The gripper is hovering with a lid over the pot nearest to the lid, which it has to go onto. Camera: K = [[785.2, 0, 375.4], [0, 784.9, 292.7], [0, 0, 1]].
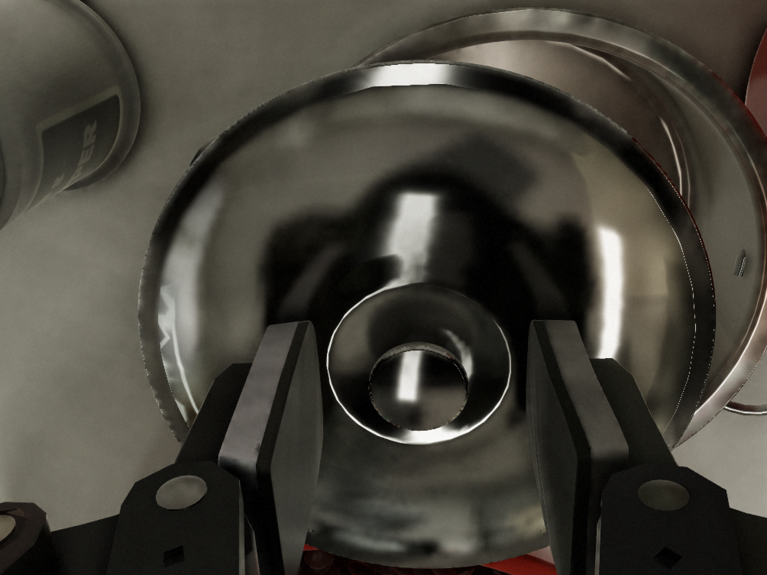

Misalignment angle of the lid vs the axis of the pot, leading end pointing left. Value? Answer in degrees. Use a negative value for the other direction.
1
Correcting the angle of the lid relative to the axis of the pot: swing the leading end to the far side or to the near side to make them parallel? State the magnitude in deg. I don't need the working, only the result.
0°
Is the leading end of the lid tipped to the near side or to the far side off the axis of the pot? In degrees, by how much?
0°
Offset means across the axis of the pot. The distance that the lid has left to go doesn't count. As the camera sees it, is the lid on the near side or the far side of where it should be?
the far side
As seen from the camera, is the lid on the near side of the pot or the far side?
far
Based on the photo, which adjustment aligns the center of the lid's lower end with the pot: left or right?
Right
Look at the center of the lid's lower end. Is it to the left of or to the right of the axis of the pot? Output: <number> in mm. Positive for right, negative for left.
-16
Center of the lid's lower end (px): (419, 351)
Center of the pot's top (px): (511, 287)
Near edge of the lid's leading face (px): (400, 59)
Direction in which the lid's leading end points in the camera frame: [0.07, -0.43, 0.90]
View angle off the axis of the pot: 26°
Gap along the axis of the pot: 22 mm
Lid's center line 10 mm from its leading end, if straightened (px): (417, 384)
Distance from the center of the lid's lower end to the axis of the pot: 16 mm
